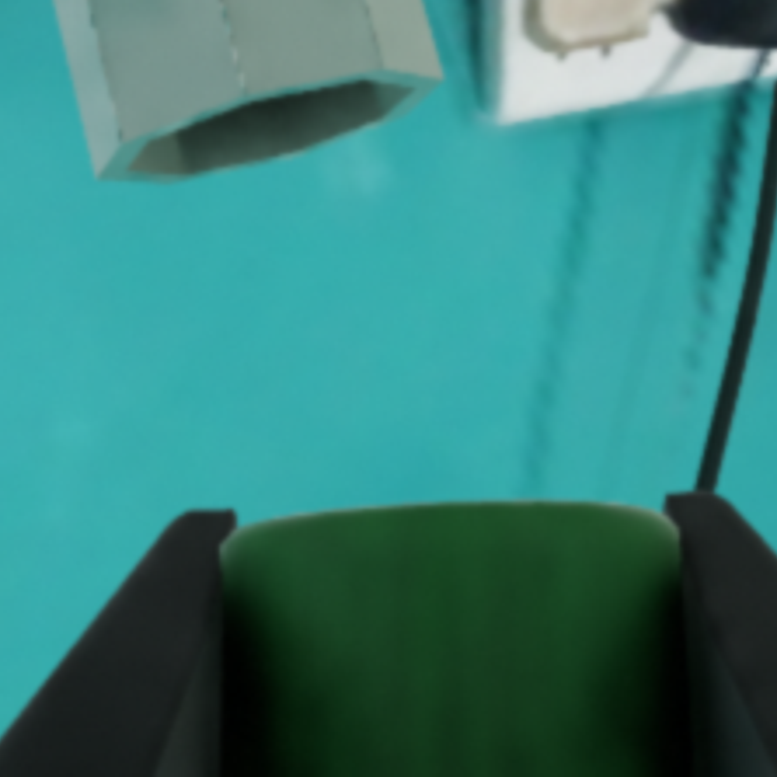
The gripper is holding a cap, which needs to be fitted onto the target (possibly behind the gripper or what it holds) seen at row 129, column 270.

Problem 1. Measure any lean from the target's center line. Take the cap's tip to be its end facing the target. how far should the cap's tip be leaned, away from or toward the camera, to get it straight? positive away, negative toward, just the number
-4°

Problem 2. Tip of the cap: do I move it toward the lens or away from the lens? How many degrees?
Toward the lens, 4°

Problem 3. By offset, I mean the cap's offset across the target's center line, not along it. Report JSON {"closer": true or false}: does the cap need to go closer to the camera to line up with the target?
{"closer": true}

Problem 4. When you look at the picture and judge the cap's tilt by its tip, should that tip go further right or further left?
The tip should go further left.

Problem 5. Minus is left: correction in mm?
-3.6 mm
